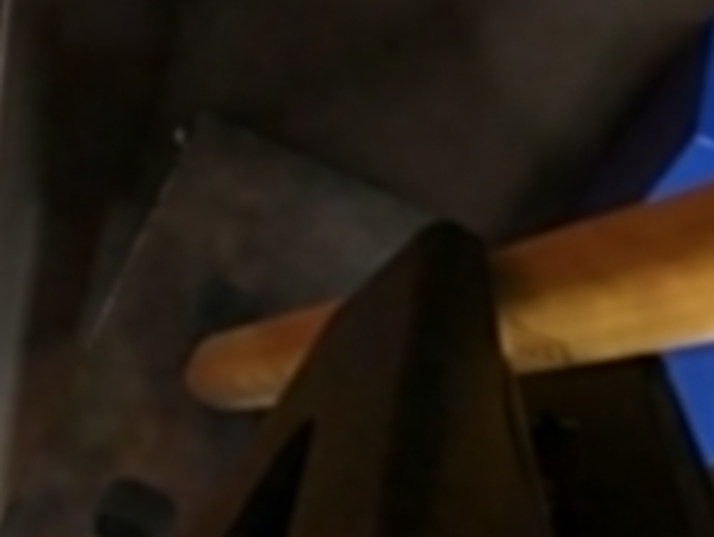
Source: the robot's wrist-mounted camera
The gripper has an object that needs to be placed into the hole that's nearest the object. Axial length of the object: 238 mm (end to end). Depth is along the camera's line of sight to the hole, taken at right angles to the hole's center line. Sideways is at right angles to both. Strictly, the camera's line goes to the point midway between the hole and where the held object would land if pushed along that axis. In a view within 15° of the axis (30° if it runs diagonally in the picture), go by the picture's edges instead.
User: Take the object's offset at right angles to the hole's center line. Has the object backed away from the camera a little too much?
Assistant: No
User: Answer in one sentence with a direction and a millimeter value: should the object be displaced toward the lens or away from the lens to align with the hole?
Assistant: It should be displaced 7.5 mm away from the lens.
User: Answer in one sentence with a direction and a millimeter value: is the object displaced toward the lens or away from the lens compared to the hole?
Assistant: It is displaced 7.5 mm toward the lens.
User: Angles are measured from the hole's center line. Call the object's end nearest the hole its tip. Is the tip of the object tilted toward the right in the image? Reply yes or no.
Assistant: no
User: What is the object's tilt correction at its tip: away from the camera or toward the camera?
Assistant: The tip needs 13° toward the camera.
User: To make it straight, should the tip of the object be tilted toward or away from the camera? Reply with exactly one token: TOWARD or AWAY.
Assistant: TOWARD
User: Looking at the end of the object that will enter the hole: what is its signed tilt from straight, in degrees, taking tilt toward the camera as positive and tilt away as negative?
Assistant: -13°
